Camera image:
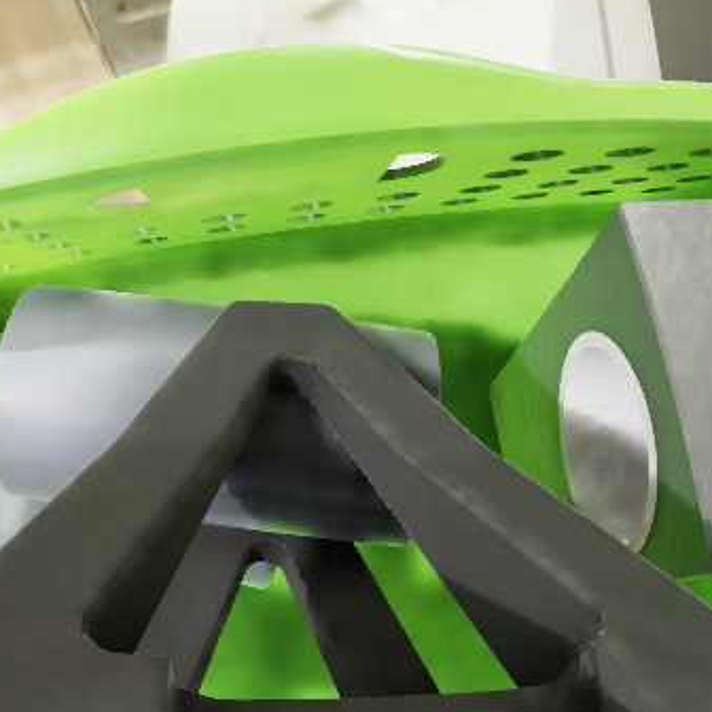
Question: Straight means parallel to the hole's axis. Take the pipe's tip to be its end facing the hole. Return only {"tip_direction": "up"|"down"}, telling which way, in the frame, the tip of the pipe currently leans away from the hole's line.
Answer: {"tip_direction": "down"}
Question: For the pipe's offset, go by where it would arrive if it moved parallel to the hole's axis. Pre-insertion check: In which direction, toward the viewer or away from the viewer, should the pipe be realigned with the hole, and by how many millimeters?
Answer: Away from the viewer, 5 mm
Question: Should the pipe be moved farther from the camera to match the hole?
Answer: Yes
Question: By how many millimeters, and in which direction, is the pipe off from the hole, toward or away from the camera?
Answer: 5 mm toward the camera
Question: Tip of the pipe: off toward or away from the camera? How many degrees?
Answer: Away, 2°
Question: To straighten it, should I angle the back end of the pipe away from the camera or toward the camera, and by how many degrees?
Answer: Away from the camera, 2 degrees
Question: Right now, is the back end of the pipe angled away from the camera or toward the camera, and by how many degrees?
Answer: Toward the camera, 2 degrees
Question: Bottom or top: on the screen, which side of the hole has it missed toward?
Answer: top
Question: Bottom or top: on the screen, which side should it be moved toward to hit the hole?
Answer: bottom
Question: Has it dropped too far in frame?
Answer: No
